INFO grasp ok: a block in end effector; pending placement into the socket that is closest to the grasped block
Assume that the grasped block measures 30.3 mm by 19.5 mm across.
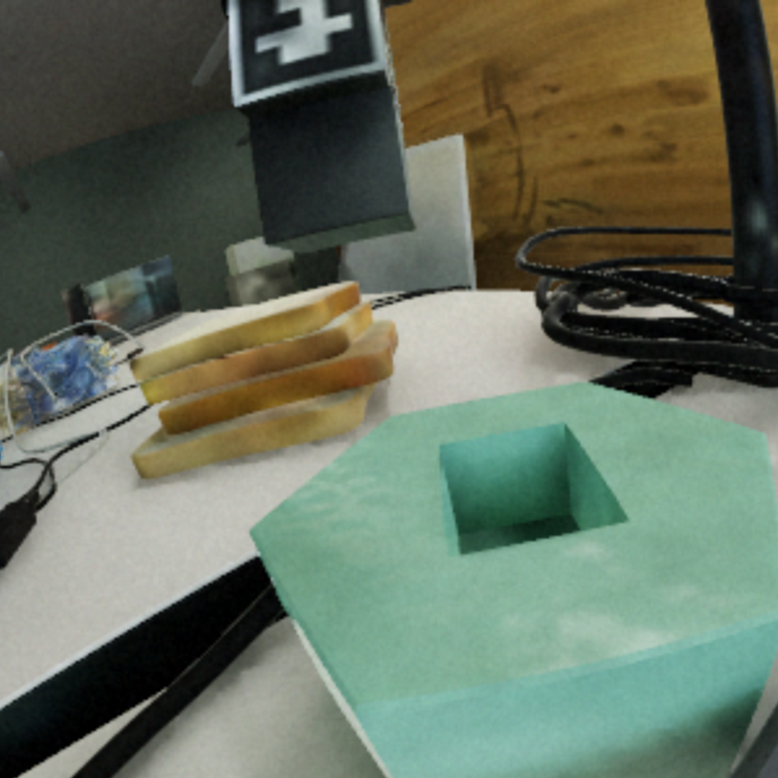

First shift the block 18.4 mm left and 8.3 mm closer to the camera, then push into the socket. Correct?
No. That move goes the wrong way. Tilt the block's top 6° closer to the camera, pivoting on its bottom. Move the block 18.4 mm right and 8.3 mm closer to the camera. Then push it straight in.

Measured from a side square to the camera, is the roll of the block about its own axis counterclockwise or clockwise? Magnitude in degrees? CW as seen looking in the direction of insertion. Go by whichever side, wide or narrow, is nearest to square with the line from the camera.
9° clockwise
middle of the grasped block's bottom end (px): (348,235)
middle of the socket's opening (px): (518,476)
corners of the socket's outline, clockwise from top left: (437,445), (565,421), (631,521), (446,558)
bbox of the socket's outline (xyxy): [437, 421, 631, 558]
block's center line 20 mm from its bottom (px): (331,114)
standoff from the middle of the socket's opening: 40.4 mm
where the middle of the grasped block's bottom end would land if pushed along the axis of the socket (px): (403,475)
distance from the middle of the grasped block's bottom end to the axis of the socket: 20.2 mm
